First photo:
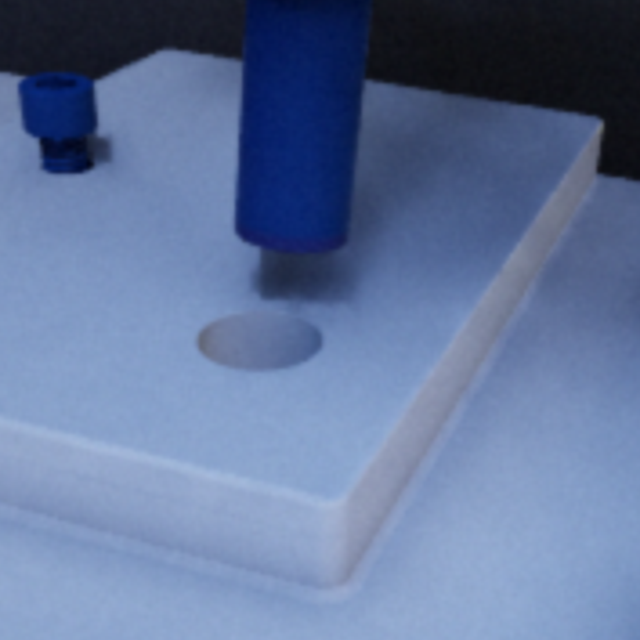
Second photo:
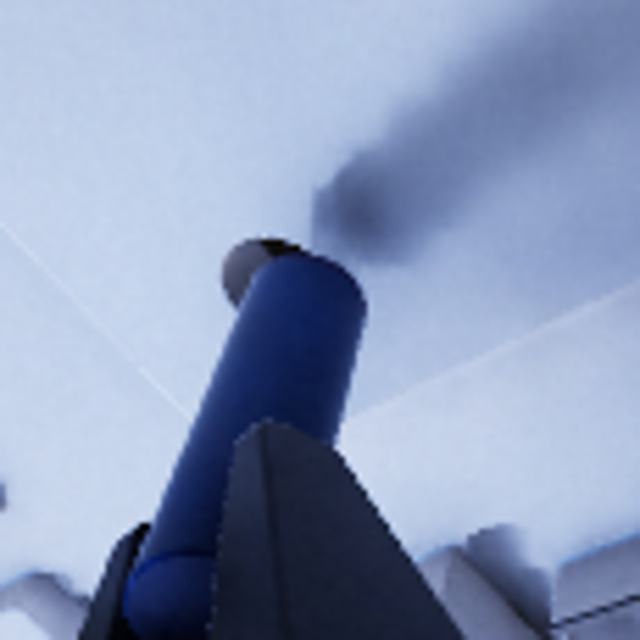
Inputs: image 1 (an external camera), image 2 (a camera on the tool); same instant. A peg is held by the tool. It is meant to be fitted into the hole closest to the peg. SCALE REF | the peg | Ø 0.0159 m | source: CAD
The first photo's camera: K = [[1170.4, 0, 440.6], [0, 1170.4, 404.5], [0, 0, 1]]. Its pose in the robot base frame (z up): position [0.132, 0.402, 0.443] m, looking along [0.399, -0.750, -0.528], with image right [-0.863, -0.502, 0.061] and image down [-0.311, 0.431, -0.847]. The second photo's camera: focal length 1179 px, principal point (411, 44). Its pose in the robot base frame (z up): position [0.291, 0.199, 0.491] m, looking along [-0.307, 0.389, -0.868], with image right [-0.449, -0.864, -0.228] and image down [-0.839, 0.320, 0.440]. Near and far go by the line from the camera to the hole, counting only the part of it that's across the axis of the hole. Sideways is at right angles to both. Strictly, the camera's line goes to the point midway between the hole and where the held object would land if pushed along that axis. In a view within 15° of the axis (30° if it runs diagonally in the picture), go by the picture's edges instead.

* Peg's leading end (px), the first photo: (291, 236)
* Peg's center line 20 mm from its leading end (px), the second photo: (274, 406)
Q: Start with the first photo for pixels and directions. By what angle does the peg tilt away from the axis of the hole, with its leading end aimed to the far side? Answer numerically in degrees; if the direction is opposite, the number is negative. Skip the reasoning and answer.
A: -7
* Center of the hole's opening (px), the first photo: (260, 338)
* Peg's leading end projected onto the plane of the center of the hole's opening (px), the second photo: (330, 254)
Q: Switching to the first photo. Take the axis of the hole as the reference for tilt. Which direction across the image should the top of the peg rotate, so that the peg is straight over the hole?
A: Left
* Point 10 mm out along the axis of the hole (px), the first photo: (258, 272)
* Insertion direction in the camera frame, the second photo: [0.23, -0.44, 0.87]
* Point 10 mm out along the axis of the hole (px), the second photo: (252, 333)
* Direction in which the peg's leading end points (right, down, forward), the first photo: [-0.13, 0.90, 0.41]
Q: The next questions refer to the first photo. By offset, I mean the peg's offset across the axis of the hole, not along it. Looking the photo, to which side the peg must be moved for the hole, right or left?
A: Left
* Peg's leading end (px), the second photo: (307, 303)
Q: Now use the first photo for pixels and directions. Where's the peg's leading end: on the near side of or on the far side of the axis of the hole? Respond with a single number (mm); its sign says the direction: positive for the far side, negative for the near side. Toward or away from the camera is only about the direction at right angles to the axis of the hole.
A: 9.9
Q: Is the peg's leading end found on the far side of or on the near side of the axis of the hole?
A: Far side
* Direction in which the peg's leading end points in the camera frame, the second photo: [0.11, -0.39, 0.92]
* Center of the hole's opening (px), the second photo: (276, 287)
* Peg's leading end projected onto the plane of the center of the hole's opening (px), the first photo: (292, 305)
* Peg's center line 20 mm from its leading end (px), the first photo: (302, 91)
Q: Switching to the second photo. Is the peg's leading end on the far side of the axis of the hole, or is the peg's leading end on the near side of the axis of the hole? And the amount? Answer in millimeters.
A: 9.8 mm to the near side
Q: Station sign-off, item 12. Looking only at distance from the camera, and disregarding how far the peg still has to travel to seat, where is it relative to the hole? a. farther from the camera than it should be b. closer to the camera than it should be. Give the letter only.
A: b
